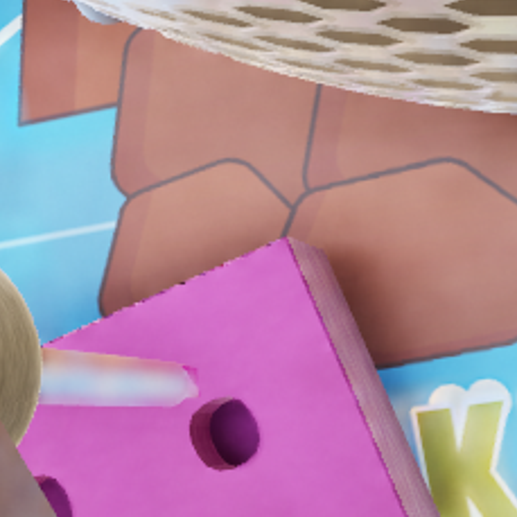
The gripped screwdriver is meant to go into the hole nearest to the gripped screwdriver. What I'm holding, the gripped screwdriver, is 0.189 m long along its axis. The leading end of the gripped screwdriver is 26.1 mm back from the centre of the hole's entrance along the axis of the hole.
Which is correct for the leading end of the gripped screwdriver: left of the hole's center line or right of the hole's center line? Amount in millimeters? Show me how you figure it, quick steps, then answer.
Leading end at (193, 385), hole at (224, 433)
Gap along the axis ≈ 26.1 mm
Pushed straight in, it lands at (247, 385)
Its miss has a component of 24.6 px right
Scale that way ≈ 7.75 px/mm
Offset = 24.6 / 7.75 = 3.2 mm
=> 3.2 mm right

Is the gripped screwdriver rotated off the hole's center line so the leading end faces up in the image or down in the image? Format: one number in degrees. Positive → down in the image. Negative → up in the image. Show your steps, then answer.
Leading end at (193, 385)
50 mm back along its center line: (43, 376)
If it were straight, that would be at (40, 385)
The difference has a component of 9.1 px up in the image
At about 12.03 px/mm, that's 9.1 / 12.03 = 0.8 mm
Its rear end leans asin(0.8 / 50) = 1° that way, so its leading end points down in the image
=> 1

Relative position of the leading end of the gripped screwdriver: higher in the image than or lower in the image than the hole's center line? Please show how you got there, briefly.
Leading end at (193, 385), hole at (224, 433)
Gap along the axis ≈ 26.1 mm
Pushed straight in, it lands at (247, 385)
Its miss has a component of 48.2 px up in the image
Scale that way ≈ 8.12 px/mm
Offset = 48.2 / 8.12 = 5.9 mm
=> higher

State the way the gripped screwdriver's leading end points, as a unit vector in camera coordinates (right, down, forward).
[0.34, 0.21, 0.92]

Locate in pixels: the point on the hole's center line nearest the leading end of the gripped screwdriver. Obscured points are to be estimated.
(167, 439)
